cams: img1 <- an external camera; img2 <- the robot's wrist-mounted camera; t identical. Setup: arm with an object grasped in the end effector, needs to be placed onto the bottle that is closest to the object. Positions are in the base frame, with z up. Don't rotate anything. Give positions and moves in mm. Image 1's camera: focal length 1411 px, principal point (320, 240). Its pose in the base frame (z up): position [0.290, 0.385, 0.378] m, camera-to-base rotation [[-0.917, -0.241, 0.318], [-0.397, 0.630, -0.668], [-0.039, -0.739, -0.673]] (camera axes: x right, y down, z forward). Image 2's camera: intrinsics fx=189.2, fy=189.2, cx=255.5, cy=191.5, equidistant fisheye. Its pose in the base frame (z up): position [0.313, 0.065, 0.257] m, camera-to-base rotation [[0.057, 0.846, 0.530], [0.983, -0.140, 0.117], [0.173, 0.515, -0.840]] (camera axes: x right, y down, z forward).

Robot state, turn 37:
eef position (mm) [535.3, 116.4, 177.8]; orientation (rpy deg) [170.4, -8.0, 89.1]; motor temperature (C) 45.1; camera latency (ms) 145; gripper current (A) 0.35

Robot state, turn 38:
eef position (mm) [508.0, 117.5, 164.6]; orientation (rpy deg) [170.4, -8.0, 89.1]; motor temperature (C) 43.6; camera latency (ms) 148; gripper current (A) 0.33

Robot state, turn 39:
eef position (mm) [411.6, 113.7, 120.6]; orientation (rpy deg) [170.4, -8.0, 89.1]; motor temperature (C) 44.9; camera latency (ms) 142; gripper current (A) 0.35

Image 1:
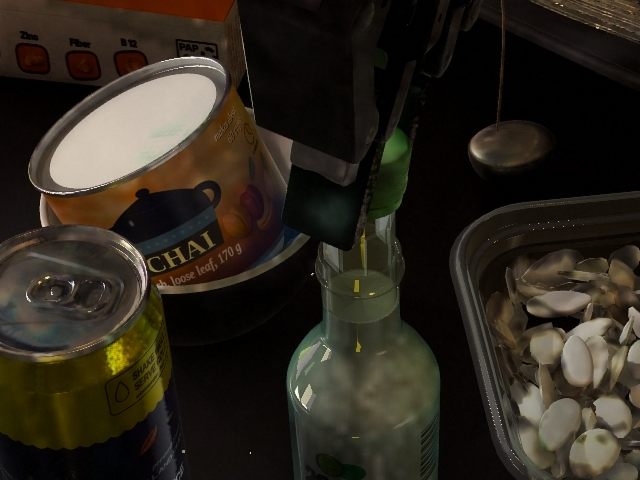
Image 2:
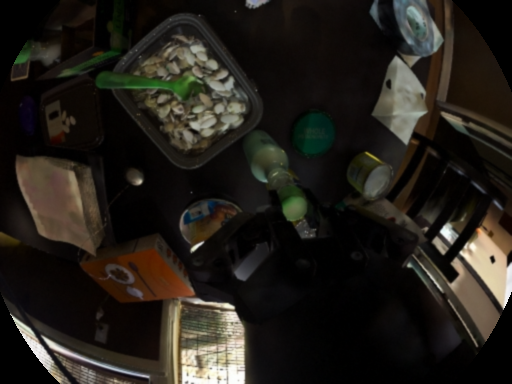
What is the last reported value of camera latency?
142 ms

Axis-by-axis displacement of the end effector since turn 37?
[-123.7, -2.7, -57.2]

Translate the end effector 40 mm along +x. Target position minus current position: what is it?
[40.0, 0.0, 0.0]
